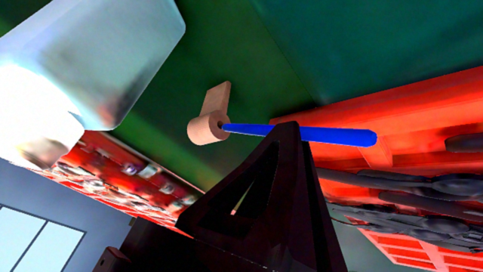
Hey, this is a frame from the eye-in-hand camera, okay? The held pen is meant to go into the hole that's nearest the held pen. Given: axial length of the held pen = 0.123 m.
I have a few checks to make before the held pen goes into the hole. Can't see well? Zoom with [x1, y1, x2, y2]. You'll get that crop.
[160, 70, 260, 170]
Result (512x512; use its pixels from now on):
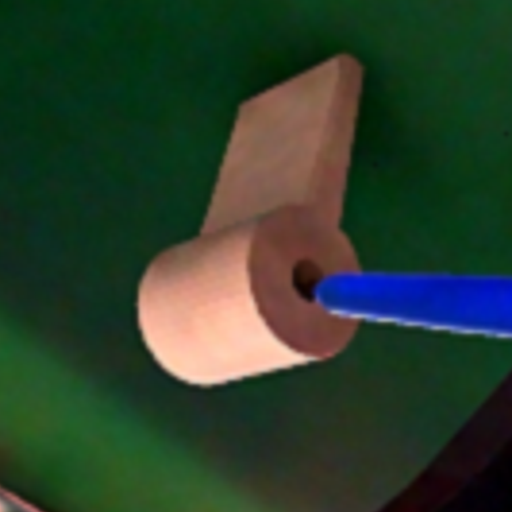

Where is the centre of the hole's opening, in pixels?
x=308, y=280

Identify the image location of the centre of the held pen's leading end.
x=322, y=292

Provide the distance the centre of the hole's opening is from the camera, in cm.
19.7 cm

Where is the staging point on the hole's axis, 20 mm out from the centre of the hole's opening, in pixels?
x=391, y=254

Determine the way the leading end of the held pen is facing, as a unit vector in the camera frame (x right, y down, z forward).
[-0.58, -0.07, 0.81]

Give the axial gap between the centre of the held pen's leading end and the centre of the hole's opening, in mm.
3 mm

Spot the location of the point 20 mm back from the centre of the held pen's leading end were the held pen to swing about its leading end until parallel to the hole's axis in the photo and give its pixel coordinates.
x=407, y=267

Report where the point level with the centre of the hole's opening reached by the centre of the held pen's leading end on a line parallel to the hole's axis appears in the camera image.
x=310, y=296

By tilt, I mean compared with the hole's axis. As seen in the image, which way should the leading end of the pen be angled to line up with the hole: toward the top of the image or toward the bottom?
bottom

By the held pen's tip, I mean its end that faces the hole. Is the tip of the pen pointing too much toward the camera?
No

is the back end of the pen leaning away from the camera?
no

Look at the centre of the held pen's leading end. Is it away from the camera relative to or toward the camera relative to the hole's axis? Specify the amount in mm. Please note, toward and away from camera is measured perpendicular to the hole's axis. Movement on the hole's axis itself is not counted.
Toward, 1 mm

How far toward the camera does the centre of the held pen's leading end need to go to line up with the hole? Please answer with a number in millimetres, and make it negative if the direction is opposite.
-1
